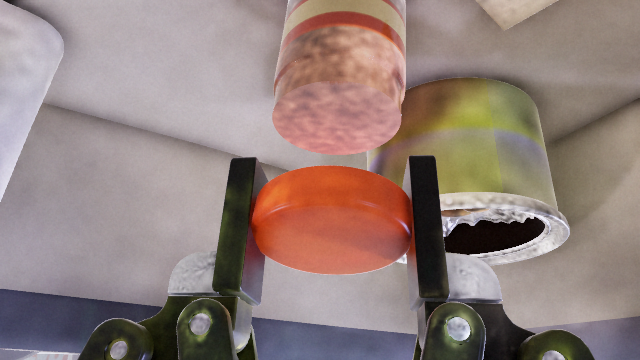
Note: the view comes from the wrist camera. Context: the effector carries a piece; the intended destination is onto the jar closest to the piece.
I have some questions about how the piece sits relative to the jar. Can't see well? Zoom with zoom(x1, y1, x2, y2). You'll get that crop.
zoom(190, 50, 470, 330)
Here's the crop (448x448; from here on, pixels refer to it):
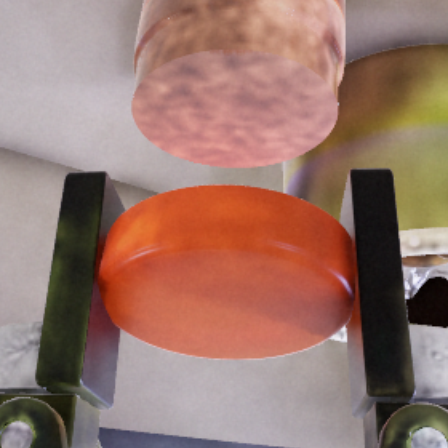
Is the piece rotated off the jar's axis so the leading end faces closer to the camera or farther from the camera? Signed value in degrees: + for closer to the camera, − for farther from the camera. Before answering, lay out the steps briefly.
If it were straight, the piece would be seen about 68° from end-on
It's seen about 59° from end-on
Its rear end leans 68 - 59 = 9° closer to the camera, so its leading end points farther from the camera
Answer: -9
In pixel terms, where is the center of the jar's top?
[233, 116]
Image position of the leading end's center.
[228, 258]
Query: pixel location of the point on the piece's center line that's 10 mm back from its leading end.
[226, 310]
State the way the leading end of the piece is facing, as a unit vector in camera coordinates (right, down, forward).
[0.06, -0.82, 0.58]
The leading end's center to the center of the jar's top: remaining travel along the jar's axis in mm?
29.2 mm
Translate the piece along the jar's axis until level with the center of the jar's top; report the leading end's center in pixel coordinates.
[234, 117]
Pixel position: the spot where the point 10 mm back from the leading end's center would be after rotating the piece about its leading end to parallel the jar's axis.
[226, 313]
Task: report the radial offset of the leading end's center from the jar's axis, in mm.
0.5
